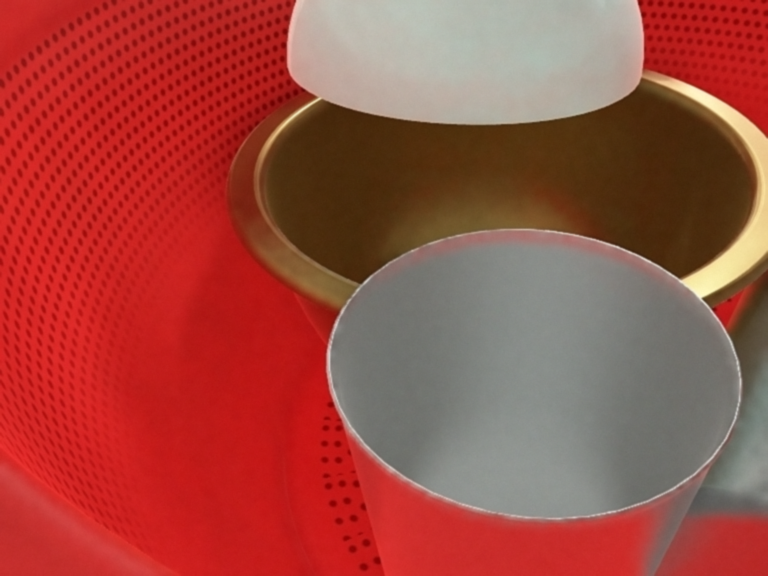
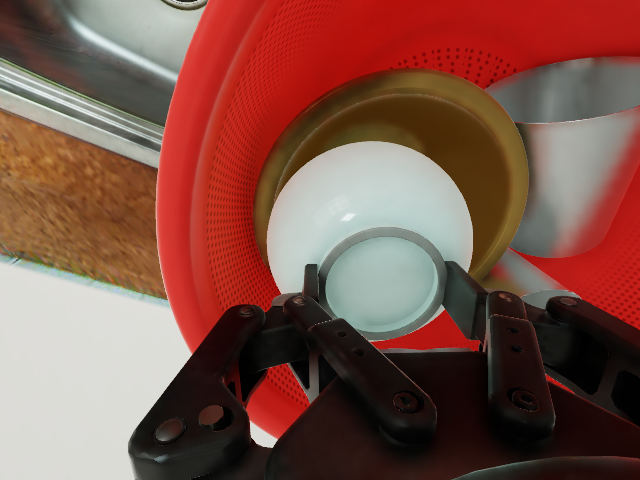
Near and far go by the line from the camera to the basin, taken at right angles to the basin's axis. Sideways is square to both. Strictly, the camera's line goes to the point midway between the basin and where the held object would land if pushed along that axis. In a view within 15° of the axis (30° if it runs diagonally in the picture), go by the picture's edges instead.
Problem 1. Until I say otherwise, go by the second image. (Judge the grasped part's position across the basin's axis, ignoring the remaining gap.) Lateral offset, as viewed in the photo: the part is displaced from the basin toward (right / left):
Left
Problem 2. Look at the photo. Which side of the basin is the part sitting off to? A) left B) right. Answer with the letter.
A
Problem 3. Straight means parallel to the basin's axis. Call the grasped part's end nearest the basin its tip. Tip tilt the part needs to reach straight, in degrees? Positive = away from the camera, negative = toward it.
-7°
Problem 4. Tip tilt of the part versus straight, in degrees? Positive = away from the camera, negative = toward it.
+7°
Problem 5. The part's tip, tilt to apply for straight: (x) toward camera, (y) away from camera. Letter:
x
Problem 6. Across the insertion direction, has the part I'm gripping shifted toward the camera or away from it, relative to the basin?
It has shifted toward the camera.
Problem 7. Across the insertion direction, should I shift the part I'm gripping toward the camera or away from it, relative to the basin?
I should shift it away from the camera.
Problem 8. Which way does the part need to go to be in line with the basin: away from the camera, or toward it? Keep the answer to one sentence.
It needs to go away from the camera.
